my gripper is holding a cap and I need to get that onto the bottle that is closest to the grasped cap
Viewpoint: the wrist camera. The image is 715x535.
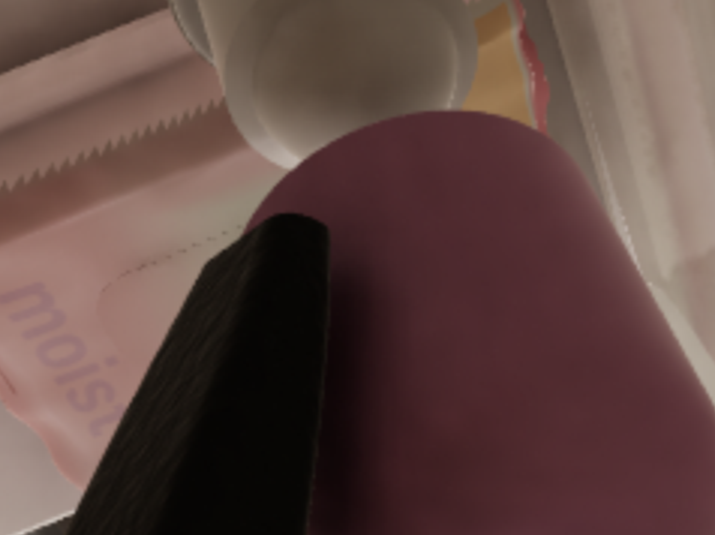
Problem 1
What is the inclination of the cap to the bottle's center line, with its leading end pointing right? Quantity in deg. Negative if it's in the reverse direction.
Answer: 0

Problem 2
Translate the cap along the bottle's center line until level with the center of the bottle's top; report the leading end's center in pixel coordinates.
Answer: [353, 107]

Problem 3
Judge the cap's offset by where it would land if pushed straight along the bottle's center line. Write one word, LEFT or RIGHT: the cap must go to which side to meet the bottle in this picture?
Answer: RIGHT

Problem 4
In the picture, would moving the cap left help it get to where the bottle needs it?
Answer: No

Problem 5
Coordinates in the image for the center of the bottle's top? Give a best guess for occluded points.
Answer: [375, 124]

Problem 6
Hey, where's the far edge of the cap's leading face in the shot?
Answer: [467, 392]

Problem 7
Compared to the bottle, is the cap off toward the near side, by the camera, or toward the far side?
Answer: Toward the near side, 3 mm.

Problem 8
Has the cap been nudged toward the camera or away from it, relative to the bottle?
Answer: Toward it

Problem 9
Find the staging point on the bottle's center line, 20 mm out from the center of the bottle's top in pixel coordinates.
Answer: [419, 232]

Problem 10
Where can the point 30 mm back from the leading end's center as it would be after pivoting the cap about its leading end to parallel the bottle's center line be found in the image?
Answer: [507, 498]

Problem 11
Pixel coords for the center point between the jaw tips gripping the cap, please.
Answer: [469, 379]

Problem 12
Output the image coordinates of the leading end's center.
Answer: [417, 270]
